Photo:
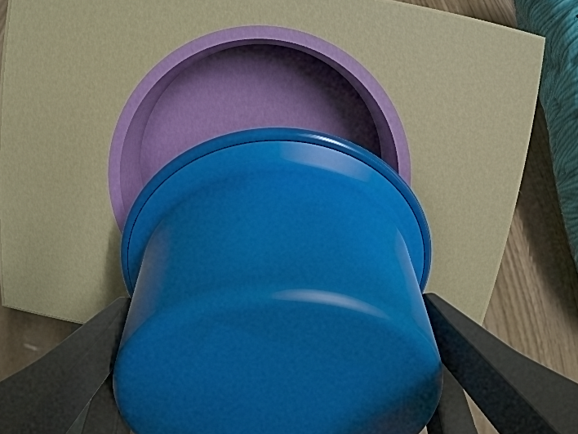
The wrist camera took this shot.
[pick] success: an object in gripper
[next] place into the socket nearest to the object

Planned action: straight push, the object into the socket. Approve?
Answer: Not yet. Tilt the object's rear end 15° toward the viewer, pivoting on its leading end. Move the object 6.0 mm to the left and 19.2 mm toward the viewer. Then push it straight in.
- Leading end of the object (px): [276, 272]
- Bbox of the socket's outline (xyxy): [119, 39, 398, 311]
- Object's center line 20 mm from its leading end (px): [277, 326]
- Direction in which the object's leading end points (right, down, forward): [0.00, -0.46, 0.89]
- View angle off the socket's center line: 13°
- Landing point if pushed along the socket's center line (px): [275, 246]
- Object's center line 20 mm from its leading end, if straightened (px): [276, 307]
